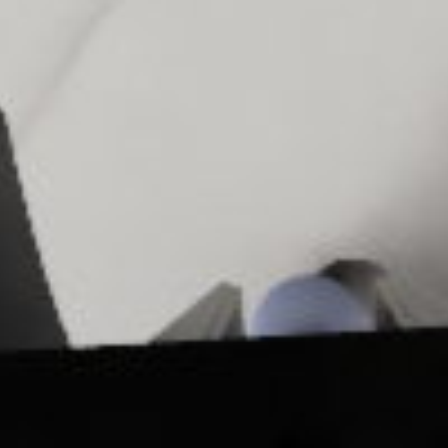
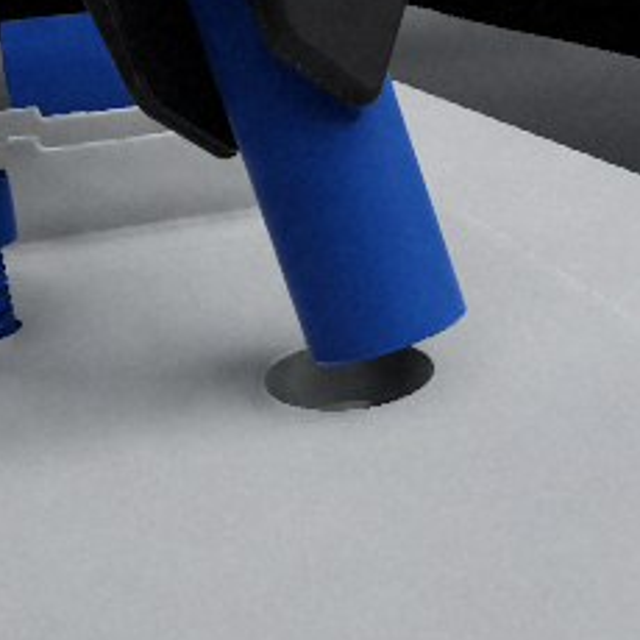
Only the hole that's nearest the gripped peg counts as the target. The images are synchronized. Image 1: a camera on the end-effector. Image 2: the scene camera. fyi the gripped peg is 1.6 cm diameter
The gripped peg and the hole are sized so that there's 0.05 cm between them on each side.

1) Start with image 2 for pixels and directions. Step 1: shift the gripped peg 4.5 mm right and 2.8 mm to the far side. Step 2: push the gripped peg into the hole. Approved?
No. That move goes the wrong way. Swing the gripped peg's rear end 14° right and 12° to the near side, pivoting on its leading end. Move the gripped peg 4.5 mm left and 2.8 mm to the far side. Then slide it straight in.
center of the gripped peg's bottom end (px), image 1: (309, 343)
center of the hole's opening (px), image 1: (357, 332)
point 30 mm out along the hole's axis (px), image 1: (286, 390)
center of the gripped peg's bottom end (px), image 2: (390, 337)
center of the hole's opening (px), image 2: (348, 371)
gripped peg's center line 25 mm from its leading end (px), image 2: (307, 94)
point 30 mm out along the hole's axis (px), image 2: (321, 78)
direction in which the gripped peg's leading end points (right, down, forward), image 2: [0.32, 0.94, 0.08]
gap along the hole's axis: 4.5 mm
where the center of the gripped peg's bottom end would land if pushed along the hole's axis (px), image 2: (393, 379)
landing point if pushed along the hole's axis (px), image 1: (319, 336)
